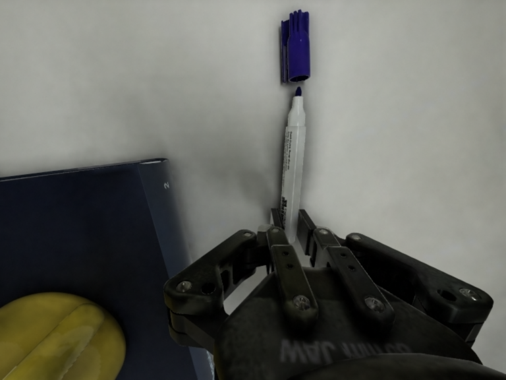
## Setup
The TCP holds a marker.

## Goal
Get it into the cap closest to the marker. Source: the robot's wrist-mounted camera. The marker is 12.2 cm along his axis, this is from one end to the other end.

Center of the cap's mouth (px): (299, 78)
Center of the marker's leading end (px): (299, 86)
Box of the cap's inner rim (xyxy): [289, 75, 308, 81]
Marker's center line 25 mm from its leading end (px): (296, 122)
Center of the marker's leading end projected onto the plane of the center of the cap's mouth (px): (298, 78)
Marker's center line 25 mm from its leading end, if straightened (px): (299, 122)
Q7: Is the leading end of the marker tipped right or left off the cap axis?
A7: Right
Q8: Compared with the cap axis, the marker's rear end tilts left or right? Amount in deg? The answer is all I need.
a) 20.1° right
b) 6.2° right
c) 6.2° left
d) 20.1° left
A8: c
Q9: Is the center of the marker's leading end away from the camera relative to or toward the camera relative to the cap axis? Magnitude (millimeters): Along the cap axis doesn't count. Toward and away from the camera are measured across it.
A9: Unclear from this view: somewhere between 7.0 mm toward and 4.0 mm away. A closer look or another angle would help.
